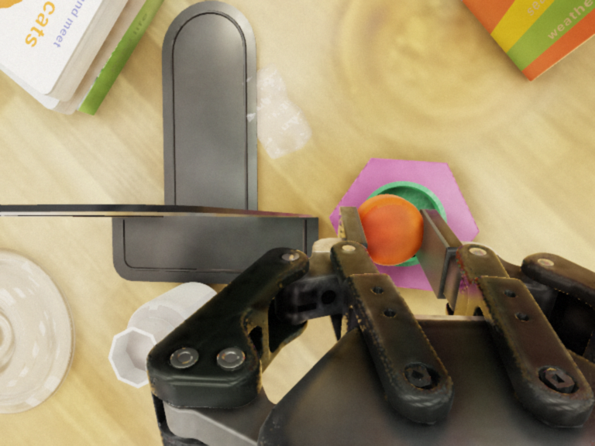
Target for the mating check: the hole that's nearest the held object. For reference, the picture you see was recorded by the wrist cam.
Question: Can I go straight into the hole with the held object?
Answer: No. Tilt the held object's tail end 9.8° left and 10.1° up in the image, pivoting on its leading end. Move the held object 8.2 mm right. Then push it straight in.
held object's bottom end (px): (384,226)
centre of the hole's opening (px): (402,224)
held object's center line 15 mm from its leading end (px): (392,235)
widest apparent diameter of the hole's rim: 79 px
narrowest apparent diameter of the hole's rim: 76 px
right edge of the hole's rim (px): (442,224)
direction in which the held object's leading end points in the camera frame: [0.00, -0.22, 0.98]
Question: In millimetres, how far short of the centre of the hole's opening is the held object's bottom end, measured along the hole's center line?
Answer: Can't tell exactly from nearly end-on: roughly 0 to 18 mm. A side view would help.
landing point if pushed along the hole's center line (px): (383,226)
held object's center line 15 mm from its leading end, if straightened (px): (386,228)
